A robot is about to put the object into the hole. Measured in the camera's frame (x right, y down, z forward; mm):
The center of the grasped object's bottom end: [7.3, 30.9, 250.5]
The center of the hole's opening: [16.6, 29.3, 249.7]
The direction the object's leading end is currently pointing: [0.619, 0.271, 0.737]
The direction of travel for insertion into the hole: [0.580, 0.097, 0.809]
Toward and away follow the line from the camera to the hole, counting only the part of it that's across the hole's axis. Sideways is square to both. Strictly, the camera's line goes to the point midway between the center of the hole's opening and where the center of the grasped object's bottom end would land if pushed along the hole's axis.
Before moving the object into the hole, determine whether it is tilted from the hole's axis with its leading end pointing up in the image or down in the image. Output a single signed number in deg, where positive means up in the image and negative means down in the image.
-10
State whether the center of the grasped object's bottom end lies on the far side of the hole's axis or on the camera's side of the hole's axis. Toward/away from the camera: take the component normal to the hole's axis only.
Far side
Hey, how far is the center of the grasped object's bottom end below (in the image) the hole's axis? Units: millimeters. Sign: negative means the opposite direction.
1
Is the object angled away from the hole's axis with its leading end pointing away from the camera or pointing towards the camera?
Towards
